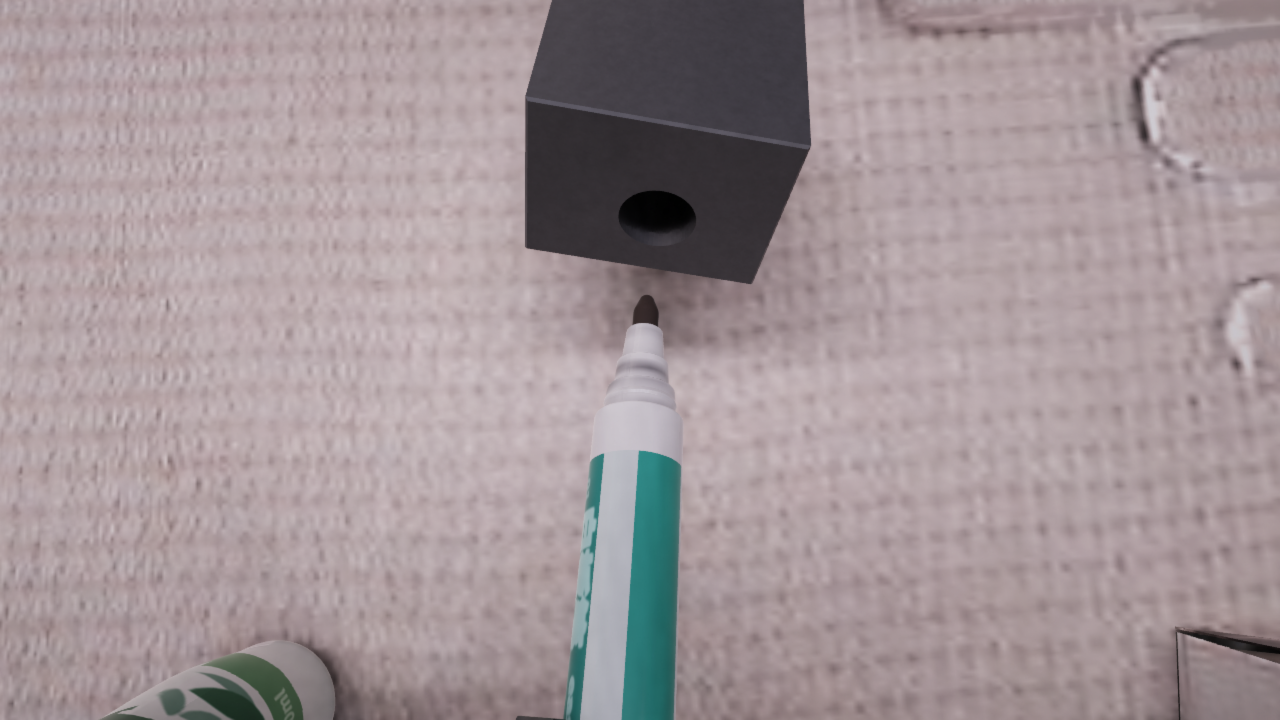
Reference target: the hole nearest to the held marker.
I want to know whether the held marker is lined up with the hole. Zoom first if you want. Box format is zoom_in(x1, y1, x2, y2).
zoom_in(470, 130, 950, 610)
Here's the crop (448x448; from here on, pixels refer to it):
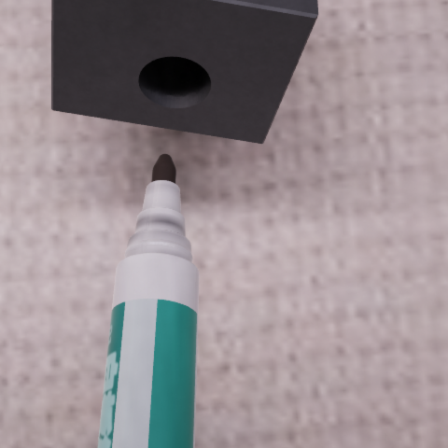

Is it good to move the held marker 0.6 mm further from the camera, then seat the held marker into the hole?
Not yet. Swing the held marker's rear end 2 degrees to the left and 2 degrees nearer to the camera, pivoting on its leading end. Then make that move, and slide it straight in.
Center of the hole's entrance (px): (174, 83)
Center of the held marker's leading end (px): (165, 155)
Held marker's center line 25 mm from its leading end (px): (158, 263)
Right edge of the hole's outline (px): (210, 87)
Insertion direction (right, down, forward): [0.09, -0.84, 0.54]
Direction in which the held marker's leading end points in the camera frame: [0.06, -0.86, 0.51]
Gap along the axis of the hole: 21.2 mm
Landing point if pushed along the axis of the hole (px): (173, 81)
